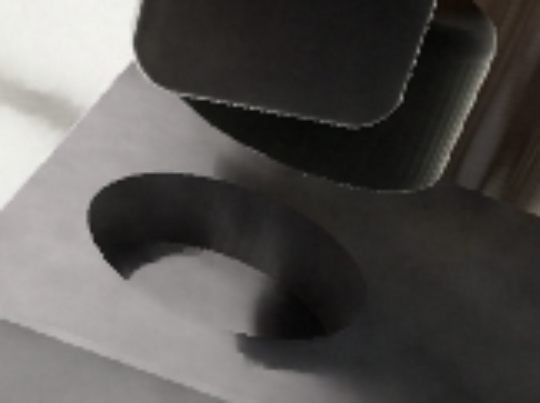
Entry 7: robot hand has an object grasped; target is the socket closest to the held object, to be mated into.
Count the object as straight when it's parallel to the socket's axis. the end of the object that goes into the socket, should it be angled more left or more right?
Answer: right

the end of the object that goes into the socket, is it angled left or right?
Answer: left

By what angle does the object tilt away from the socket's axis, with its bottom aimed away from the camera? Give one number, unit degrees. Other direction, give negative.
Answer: -1

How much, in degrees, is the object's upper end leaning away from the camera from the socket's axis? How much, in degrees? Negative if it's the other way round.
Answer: 1
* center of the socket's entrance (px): [231, 248]
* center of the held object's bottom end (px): [304, 113]
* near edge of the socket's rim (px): [201, 321]
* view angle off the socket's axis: 62 degrees
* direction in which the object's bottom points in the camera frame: [-0.38, 0.84, 0.40]
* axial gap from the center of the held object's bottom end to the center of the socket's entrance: 0.0162 m
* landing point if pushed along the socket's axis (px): [251, 250]
